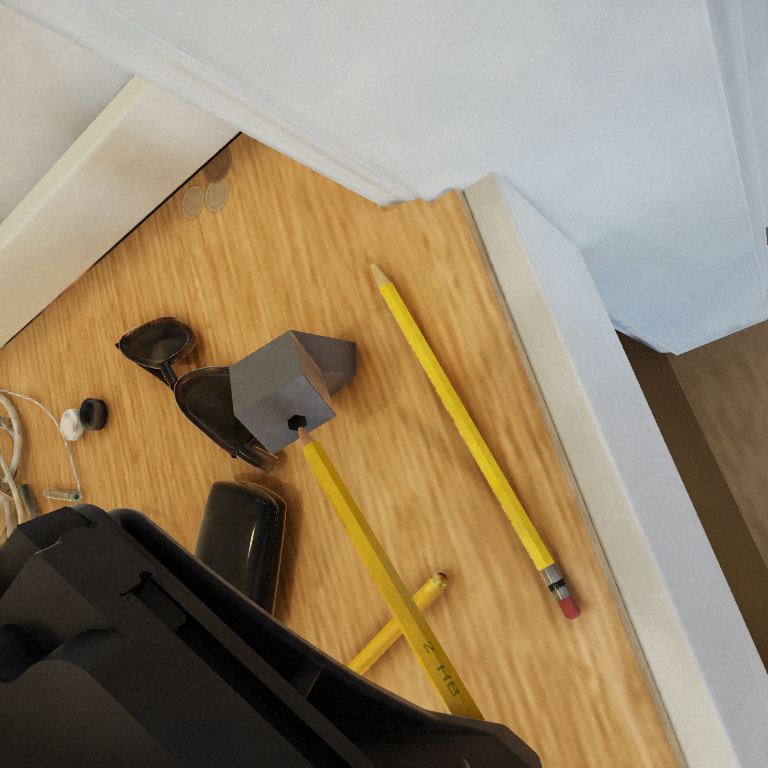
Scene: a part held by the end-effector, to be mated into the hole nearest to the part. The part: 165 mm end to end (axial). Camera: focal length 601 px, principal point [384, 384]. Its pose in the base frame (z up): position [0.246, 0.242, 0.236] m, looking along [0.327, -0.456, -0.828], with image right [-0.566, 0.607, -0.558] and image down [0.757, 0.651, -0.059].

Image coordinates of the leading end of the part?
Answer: [298, 426]

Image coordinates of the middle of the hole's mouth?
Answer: [297, 422]

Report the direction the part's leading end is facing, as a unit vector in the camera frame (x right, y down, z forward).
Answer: [-0.44, -0.54, 0.71]

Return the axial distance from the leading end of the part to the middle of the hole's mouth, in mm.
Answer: 2 mm

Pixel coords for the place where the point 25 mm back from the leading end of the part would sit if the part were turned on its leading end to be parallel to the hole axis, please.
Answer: [309, 467]

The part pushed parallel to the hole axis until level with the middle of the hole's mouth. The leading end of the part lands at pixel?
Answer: [298, 422]

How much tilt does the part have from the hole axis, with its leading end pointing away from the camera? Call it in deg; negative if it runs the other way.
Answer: -4

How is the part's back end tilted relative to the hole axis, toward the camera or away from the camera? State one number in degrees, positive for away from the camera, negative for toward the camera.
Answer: 4

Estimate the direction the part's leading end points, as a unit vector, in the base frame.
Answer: [0.07, -0.95, -0.31]

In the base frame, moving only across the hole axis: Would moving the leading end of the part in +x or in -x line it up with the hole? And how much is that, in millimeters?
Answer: 0 mm

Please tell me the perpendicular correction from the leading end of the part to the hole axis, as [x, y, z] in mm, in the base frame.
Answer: [0.2, -0.1, 0.2]

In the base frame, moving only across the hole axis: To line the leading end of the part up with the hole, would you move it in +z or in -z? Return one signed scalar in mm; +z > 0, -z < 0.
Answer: 0

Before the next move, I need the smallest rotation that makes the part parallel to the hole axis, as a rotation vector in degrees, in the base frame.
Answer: [11, 2, -4]
